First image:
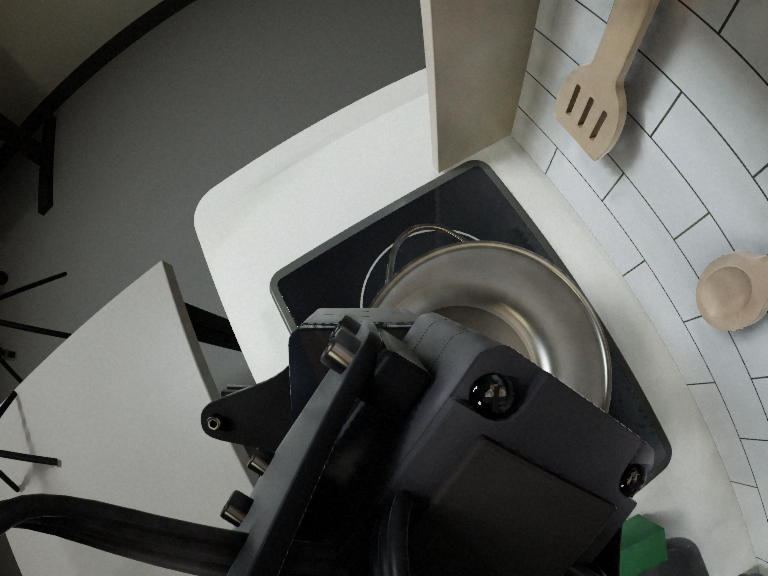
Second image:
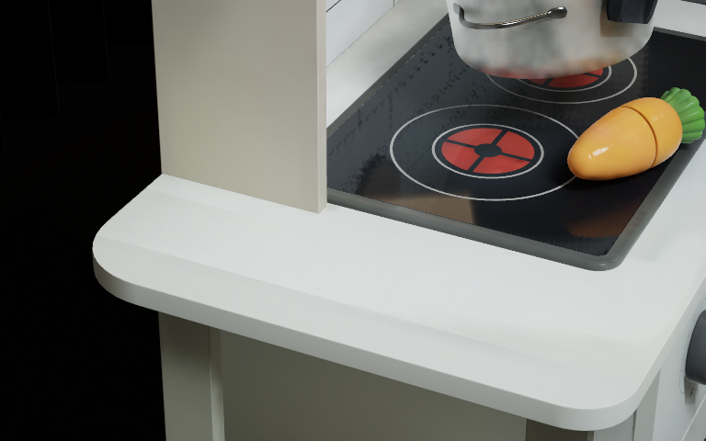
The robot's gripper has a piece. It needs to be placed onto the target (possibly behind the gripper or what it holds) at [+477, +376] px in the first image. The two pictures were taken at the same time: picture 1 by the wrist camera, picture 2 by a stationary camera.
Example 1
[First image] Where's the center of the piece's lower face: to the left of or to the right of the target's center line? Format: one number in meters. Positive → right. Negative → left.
-0.0120
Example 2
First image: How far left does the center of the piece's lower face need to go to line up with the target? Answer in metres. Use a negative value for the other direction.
-0.0120
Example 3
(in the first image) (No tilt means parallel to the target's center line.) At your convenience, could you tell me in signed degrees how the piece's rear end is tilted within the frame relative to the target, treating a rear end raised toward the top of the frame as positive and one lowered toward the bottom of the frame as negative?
+2°
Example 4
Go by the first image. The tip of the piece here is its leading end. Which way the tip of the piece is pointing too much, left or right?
It points too much to the left.
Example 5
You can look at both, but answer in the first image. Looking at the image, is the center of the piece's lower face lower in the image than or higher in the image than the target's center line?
Lower
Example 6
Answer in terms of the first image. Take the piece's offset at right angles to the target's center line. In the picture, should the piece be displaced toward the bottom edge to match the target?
No
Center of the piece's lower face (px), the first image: (463, 382)
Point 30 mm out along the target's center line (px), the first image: (482, 375)
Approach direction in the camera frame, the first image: [0.14, 0.26, 0.96]
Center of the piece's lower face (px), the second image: (555, 51)
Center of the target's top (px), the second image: (532, 109)
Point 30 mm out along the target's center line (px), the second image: (535, 61)
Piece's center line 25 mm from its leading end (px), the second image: (550, 8)
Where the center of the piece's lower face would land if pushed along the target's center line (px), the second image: (550, 115)
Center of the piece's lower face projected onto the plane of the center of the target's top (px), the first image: (459, 383)
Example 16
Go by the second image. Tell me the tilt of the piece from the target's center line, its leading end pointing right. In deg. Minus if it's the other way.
9
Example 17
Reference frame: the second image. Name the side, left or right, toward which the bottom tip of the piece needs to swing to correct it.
left
